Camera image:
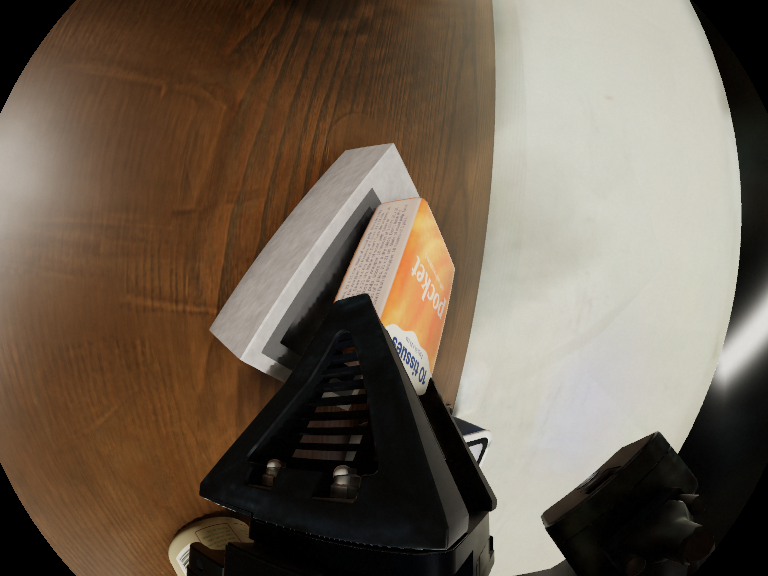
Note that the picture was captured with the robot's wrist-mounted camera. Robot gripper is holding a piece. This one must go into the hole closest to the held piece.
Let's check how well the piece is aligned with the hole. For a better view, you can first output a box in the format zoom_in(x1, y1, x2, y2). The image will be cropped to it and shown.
zoom_in(170, 110, 550, 490)
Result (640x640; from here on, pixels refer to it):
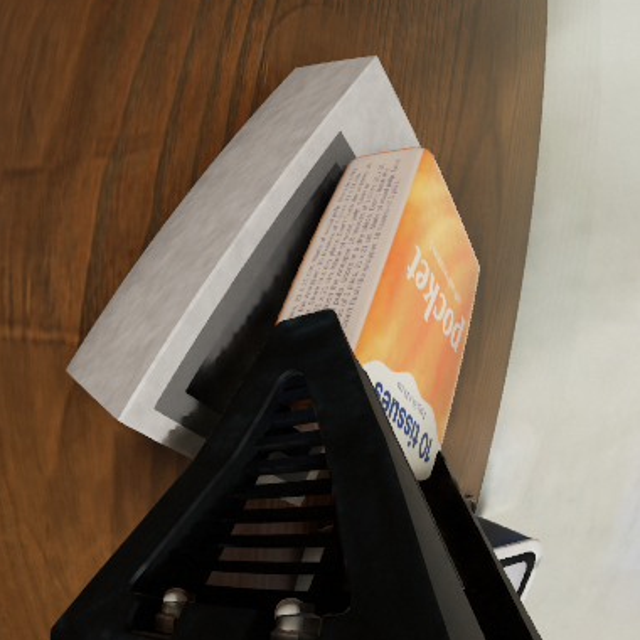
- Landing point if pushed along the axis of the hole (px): (319, 309)
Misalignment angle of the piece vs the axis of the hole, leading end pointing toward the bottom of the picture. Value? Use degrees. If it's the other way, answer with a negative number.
11
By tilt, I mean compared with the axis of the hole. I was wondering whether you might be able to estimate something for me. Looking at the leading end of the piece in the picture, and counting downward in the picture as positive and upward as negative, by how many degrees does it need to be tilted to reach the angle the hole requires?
-11°
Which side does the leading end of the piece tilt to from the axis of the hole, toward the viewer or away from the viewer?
Toward
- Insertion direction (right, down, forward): [-0.78, -0.19, 0.59]
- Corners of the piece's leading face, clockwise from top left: (342, 162), (408, 270), (347, 464), (241, 392)
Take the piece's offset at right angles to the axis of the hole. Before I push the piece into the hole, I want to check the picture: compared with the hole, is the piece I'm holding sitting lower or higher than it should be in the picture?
higher
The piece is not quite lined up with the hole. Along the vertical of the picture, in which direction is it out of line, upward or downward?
Upward
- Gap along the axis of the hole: 10 mm
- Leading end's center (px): (344, 316)
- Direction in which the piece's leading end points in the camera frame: [-0.86, -0.01, 0.51]
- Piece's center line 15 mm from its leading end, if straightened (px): (389, 329)
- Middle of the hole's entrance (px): (317, 322)
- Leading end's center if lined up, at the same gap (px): (342, 329)
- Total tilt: 12 degrees
